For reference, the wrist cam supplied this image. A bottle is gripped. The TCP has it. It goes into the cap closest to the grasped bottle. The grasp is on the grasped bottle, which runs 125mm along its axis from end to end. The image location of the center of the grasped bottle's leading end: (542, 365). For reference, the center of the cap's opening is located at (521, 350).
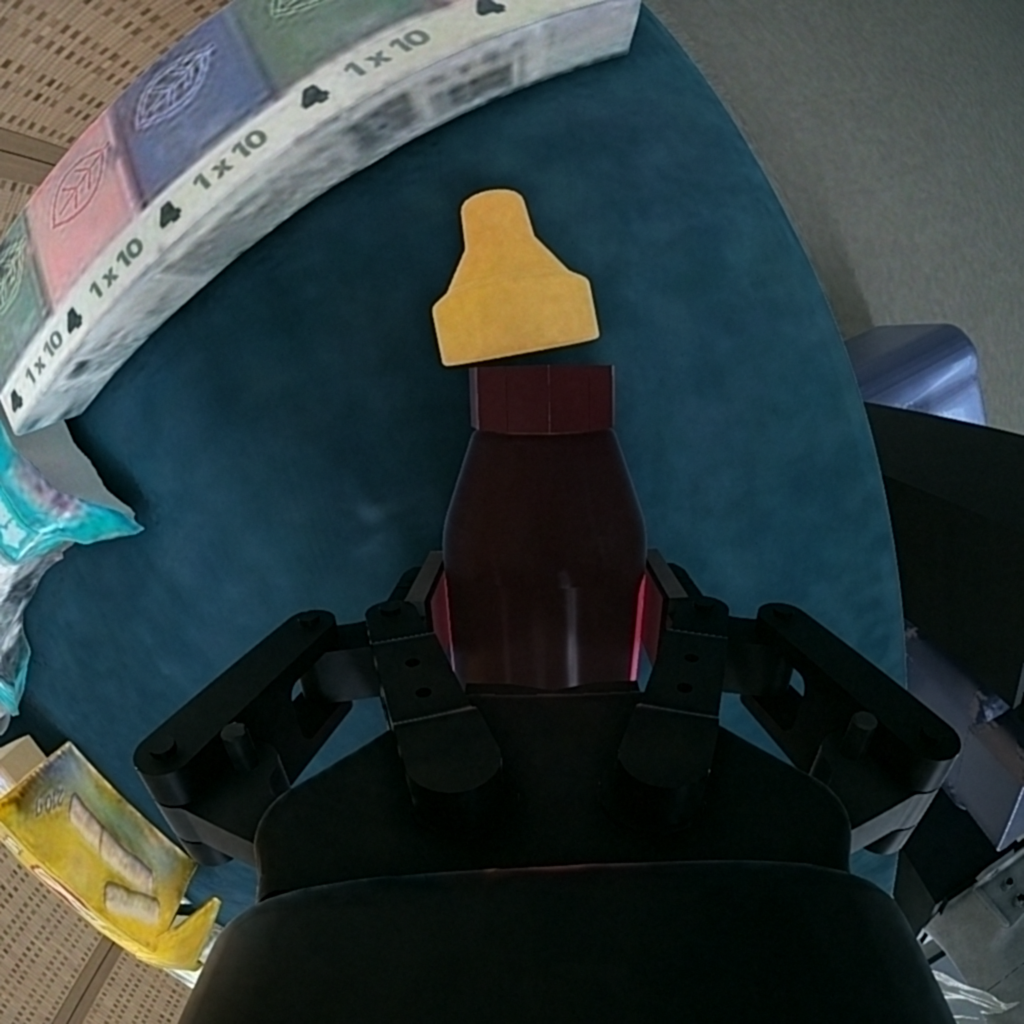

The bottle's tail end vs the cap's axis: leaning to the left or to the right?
Left
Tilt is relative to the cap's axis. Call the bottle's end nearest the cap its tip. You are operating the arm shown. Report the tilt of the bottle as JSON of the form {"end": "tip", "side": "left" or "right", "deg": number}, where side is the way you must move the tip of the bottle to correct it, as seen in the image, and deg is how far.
{"end": "tip", "side": "left", "deg": 9}
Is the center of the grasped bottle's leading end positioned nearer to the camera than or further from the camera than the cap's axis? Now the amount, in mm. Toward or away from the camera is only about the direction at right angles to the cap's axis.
Unclear from this view: somewhere between 19 mm nearer and 8 mm further. I'd look again from closer, or from another side.
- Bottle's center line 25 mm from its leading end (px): (543, 461)
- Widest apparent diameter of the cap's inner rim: 141 px
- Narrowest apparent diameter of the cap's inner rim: 6 px
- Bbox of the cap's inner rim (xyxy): [452, 338, 591, 364]
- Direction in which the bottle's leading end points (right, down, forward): [-0.03, -0.96, -0.28]
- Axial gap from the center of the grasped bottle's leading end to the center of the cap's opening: 5 mm
